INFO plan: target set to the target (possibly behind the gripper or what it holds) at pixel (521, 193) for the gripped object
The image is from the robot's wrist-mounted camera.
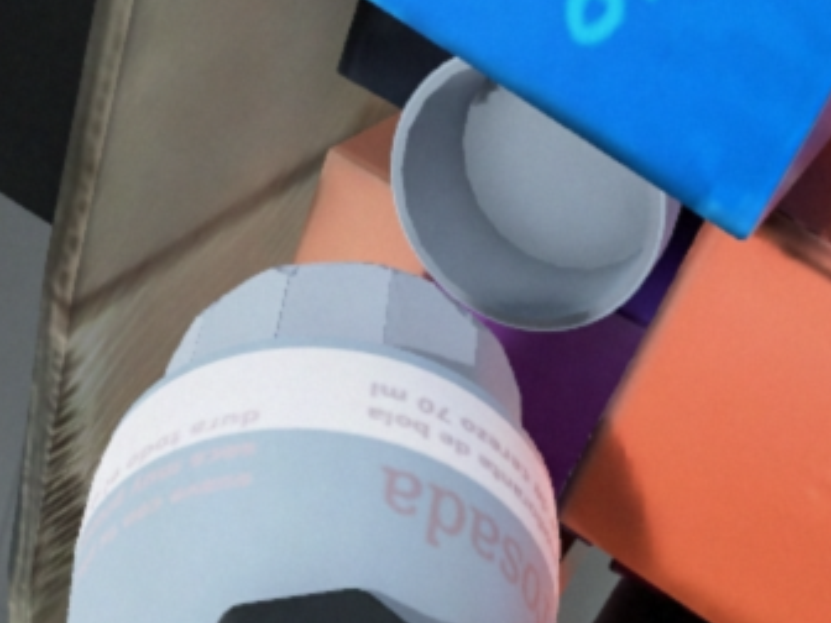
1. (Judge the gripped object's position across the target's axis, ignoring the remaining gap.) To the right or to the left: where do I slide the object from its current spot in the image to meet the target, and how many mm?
To the left, 6.9 mm
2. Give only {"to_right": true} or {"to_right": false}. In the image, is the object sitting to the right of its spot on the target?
{"to_right": true}
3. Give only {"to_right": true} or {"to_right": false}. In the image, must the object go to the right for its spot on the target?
{"to_right": false}
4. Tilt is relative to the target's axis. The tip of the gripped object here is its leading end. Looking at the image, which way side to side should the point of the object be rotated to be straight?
Right
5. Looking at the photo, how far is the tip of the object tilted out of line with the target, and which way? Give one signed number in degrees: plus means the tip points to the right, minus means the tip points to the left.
-24.3°
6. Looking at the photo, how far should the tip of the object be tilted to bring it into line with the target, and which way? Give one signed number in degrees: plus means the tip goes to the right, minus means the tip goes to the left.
24.3°
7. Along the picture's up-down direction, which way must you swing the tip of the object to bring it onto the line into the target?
Downward
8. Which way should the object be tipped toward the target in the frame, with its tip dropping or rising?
dropping
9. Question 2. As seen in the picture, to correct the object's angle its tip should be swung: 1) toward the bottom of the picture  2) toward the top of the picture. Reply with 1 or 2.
1
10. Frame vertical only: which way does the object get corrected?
Toward the top
